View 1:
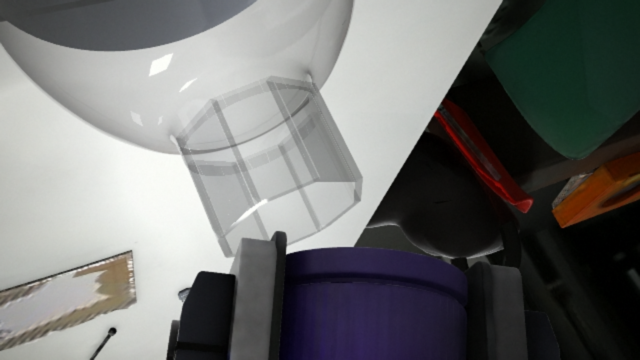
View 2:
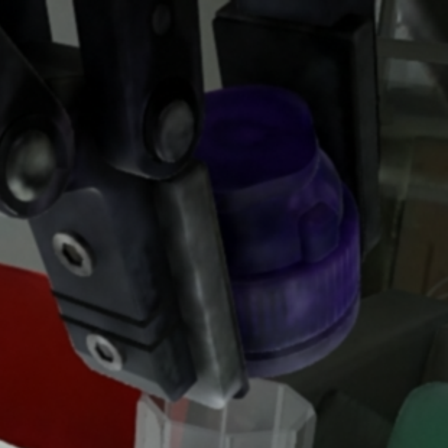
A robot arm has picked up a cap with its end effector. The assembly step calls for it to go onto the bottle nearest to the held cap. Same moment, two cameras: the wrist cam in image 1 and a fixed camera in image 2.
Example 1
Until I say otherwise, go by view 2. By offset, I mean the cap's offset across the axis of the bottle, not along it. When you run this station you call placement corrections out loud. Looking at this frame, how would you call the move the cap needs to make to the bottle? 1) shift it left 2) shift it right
1
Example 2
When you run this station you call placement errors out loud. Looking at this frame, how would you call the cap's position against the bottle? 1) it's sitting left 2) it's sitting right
2
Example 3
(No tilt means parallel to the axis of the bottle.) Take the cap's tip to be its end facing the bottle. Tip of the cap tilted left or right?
Right
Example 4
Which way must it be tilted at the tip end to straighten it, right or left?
left
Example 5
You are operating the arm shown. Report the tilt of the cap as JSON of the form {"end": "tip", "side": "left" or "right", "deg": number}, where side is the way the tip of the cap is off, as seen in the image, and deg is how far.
{"end": "tip", "side": "right", "deg": 8}
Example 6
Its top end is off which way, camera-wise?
Toward the camera.
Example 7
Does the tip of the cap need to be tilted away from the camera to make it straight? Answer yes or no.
no
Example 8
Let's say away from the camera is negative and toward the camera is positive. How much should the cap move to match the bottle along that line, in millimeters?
+6.3 mm
